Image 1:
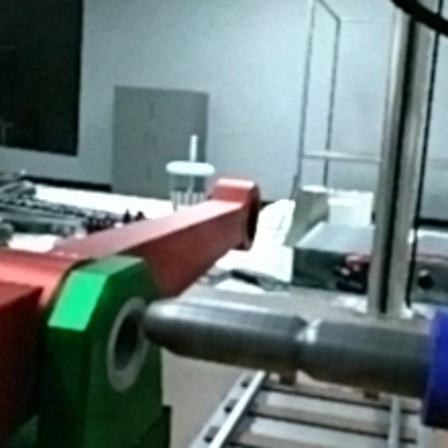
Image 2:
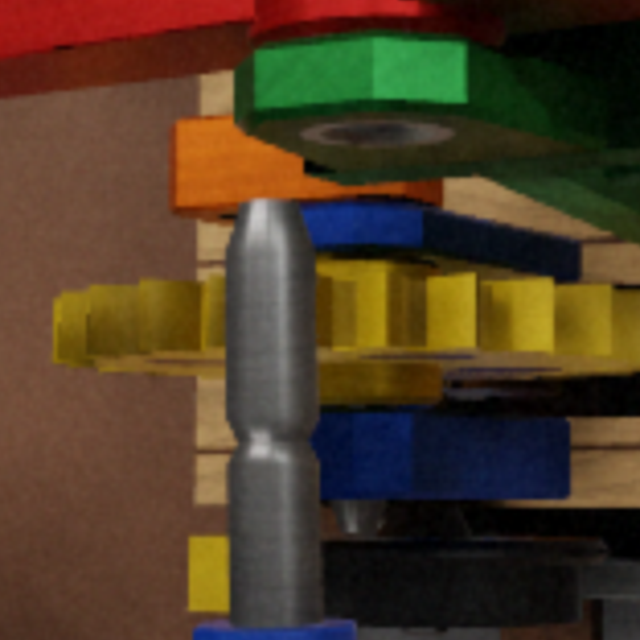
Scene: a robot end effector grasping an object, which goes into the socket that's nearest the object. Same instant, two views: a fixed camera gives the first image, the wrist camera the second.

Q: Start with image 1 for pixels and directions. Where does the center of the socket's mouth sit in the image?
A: (128, 343)

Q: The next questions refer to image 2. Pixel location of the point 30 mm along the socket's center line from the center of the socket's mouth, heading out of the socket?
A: (378, 526)

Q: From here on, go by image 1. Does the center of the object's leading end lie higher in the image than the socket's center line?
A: Yes

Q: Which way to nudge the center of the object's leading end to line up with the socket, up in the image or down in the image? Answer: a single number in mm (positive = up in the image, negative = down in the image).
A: -3.1

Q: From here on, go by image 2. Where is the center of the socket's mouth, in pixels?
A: (377, 132)

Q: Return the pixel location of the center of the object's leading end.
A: (269, 202)

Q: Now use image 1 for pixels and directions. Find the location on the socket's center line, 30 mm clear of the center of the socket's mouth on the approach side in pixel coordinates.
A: (361, 379)

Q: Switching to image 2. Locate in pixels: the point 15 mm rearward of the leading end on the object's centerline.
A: (272, 401)

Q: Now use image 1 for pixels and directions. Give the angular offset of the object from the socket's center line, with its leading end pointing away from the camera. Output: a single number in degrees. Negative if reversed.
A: -1

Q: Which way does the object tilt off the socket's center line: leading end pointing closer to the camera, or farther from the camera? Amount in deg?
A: 1 degree closer

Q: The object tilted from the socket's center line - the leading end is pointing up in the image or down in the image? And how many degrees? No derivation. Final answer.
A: 1 degree up

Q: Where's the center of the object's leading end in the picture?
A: (151, 320)

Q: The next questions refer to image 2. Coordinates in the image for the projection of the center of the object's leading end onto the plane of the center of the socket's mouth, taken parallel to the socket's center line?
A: (269, 128)

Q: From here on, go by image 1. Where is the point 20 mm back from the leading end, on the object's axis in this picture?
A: (322, 349)

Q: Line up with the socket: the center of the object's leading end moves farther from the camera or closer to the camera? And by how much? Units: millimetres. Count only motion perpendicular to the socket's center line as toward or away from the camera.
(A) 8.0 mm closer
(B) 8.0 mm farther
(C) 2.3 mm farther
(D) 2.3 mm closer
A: B

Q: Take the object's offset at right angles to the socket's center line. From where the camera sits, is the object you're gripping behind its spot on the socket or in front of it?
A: In front

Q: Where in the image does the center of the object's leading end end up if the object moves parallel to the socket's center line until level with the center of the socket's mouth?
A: (106, 313)

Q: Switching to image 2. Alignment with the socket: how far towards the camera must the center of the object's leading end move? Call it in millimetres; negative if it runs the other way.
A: -2.0
